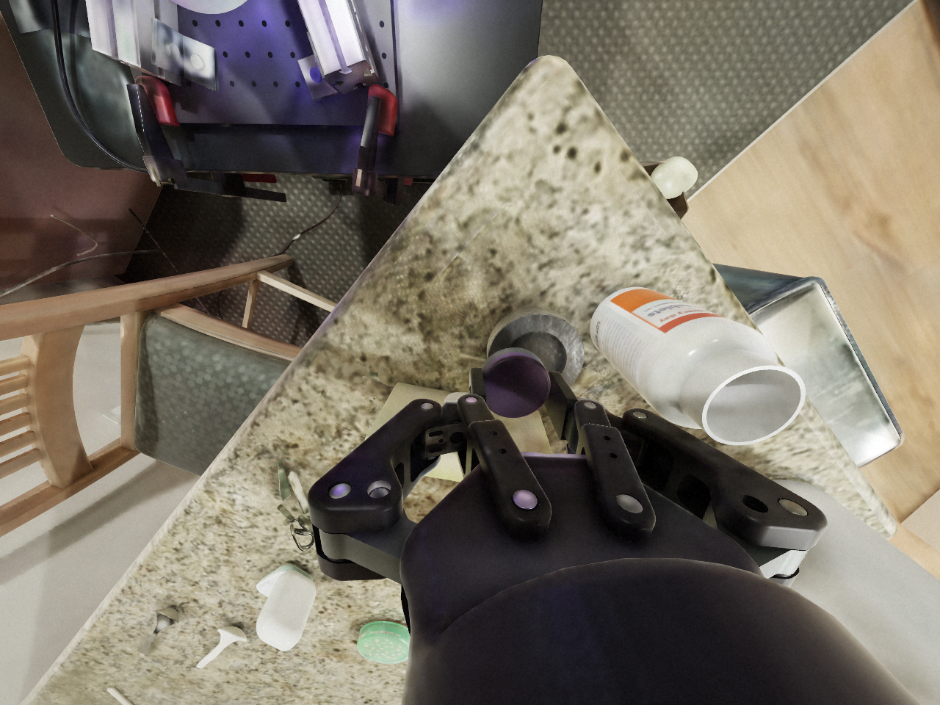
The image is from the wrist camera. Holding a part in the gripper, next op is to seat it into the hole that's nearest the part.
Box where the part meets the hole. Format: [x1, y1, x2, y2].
[400, 290, 610, 500]
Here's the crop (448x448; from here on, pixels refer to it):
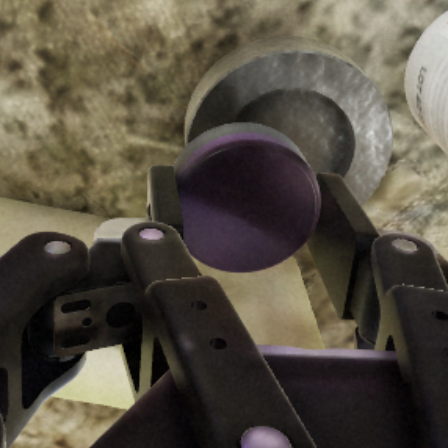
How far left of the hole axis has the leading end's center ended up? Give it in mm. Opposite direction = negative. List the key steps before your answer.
Leading end at [238, 187], hole at [288, 150]
Gap along the axis ≈ 25.0 mm
Pushed straight in, it lands at [230, 150]
Its miss has a component of 55.1 px left
Scale that way ≈ 3.22 px/mm
Offset = 55.1 / 3.22 = 17.1 mm
Final answer: 17.1
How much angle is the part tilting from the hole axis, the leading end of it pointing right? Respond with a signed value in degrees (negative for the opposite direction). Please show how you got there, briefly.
Leading end at [238, 187]
10 mm back along its center line: [244, 205]
If it were straight, that would be at [241, 205]
The difference has a component of 2.5 px right
At about 3.81 px/mm, that's 2.5 / 3.81 = 0.7 mm
Its rear end leans asin(0.7 / 10) = 4° that way, so its leading end points left
Final answer: -4
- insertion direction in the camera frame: [0.04, -0.39, 0.92]
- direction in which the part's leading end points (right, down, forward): [-0.03, -0.38, 0.93]
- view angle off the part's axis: 29°
